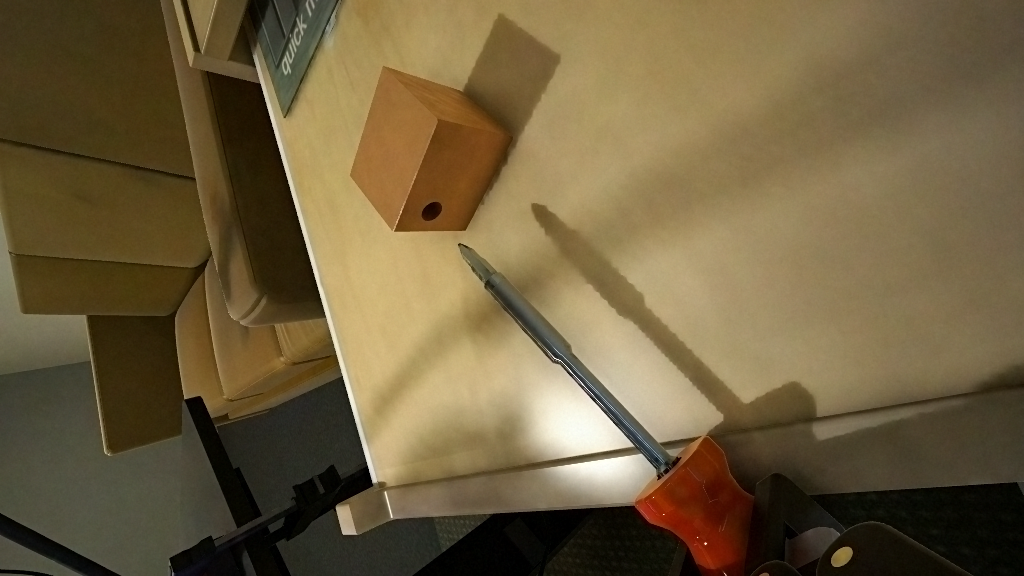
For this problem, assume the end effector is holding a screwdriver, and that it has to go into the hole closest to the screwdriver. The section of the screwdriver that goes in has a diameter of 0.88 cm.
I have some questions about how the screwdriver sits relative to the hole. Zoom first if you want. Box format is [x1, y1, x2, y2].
[380, 150, 540, 310]
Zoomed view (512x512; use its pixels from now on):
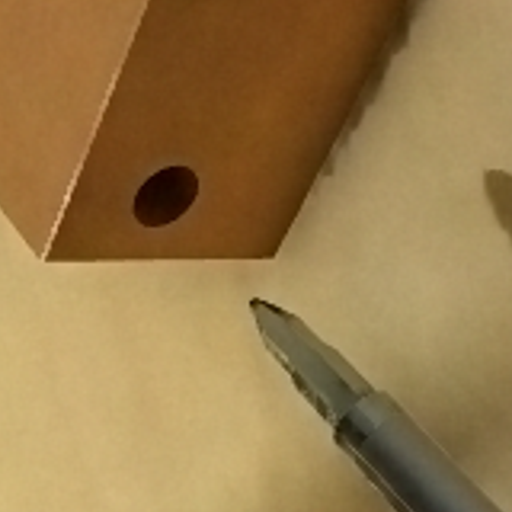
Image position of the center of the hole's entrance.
(166, 196)
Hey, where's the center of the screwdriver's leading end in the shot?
(253, 302)
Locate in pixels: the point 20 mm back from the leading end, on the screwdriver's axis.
(352, 407)
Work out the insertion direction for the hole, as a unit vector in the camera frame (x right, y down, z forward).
[-0.60, -0.68, 0.42]
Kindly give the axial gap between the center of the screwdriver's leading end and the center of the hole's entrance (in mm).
22.7
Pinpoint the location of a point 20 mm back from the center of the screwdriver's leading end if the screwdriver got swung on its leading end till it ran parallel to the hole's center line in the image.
(346, 410)
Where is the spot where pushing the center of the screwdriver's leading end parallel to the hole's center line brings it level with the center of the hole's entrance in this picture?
(159, 191)
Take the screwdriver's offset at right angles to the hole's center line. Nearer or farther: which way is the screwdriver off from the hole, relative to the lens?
Nearer
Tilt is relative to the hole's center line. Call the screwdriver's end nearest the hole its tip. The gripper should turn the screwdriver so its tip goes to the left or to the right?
So the tip goes to the right.
